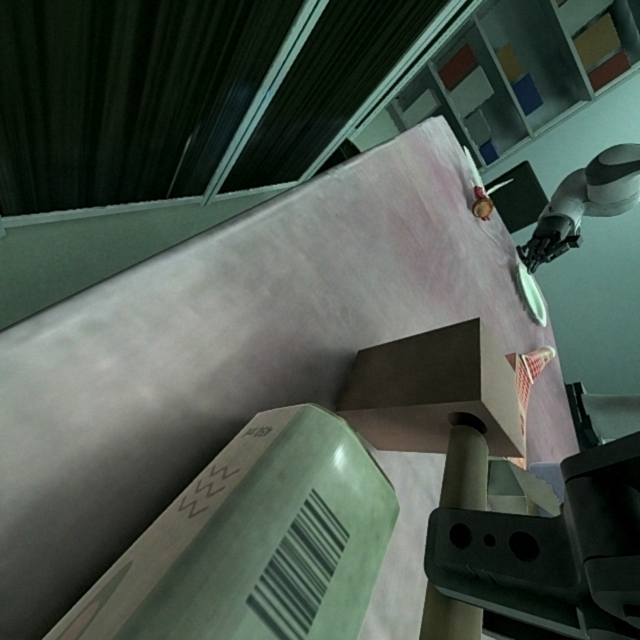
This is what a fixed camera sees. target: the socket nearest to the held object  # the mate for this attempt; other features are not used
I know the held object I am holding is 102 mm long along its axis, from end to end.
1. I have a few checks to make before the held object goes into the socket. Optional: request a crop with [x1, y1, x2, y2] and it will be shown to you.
[420, 380, 570, 530]
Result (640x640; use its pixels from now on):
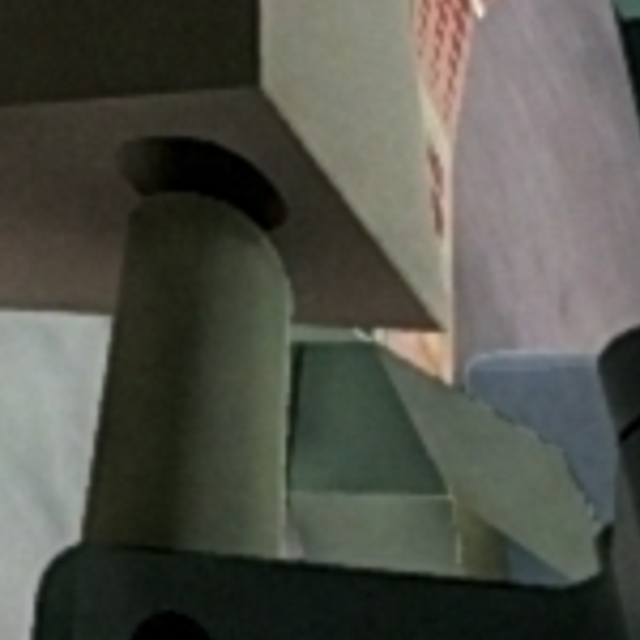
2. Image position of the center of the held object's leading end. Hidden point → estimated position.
(208, 241)
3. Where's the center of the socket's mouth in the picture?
(199, 185)
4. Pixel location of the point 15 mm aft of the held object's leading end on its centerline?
(196, 371)
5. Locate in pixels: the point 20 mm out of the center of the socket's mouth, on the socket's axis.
(195, 378)
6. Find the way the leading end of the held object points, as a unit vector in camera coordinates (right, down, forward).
[0.46, -0.58, 0.68]
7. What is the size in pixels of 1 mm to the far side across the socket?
4.9
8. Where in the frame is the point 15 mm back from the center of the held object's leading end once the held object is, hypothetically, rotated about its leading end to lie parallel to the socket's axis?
(206, 381)
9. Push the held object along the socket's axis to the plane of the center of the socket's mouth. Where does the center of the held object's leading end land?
(208, 229)
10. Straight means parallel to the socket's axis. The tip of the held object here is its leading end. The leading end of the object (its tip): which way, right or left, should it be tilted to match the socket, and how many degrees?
Left, 3°
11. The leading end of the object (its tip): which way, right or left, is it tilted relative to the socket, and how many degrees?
Right, 3°
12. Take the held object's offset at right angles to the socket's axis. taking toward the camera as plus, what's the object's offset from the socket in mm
-9 mm
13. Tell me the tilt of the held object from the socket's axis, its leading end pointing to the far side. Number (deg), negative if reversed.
6
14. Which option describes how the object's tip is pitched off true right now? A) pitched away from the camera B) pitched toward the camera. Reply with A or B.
A
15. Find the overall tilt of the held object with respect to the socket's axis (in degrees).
7
